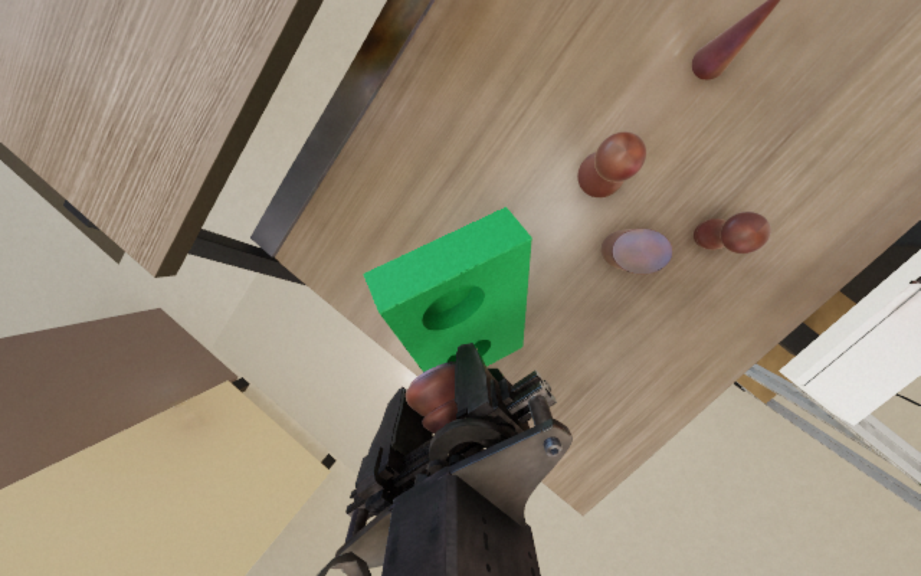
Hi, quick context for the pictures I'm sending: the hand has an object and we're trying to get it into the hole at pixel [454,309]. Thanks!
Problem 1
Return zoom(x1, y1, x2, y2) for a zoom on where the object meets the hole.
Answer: zoom(310, 190, 550, 430)
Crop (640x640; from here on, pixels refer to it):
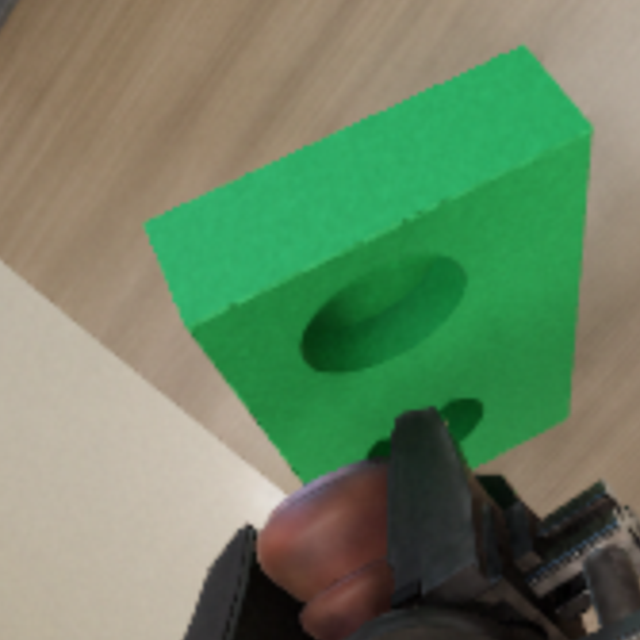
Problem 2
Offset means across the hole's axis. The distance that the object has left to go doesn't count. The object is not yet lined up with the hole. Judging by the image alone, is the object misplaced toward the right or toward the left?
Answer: Toward the left
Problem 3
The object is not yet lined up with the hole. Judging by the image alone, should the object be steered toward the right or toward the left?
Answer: Toward the right
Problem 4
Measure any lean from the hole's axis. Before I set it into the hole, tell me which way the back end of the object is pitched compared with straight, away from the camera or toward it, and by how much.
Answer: Away from the camera by 4°
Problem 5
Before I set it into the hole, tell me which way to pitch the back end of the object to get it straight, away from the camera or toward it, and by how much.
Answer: Toward the camera by 4°
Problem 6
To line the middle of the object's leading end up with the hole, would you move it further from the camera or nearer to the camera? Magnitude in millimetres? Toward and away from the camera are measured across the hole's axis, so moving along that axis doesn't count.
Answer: 9 mm nearer
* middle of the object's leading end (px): (333, 493)
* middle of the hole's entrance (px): (385, 317)
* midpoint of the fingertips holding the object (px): (357, 505)
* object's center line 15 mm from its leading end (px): (365, 567)
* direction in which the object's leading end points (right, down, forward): [-0.43, -0.78, 0.45]
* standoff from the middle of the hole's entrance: 24 mm
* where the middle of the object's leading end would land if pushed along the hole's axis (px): (286, 391)
